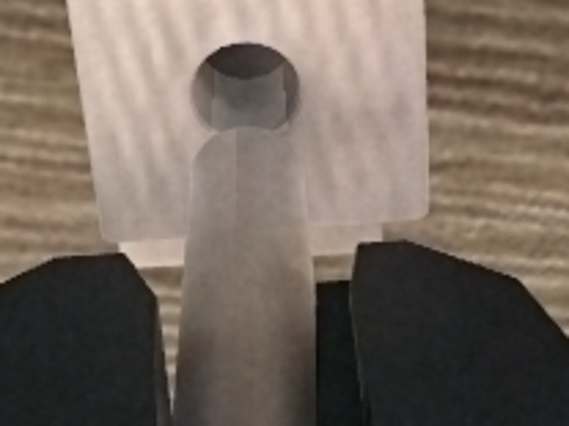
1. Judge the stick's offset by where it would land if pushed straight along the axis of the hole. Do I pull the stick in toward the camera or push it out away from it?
Pull it in toward the camera, 2.4 mm.
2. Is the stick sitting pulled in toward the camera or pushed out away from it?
Pushed out away from the camera, 2.4 mm.
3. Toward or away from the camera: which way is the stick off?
Away from the camera
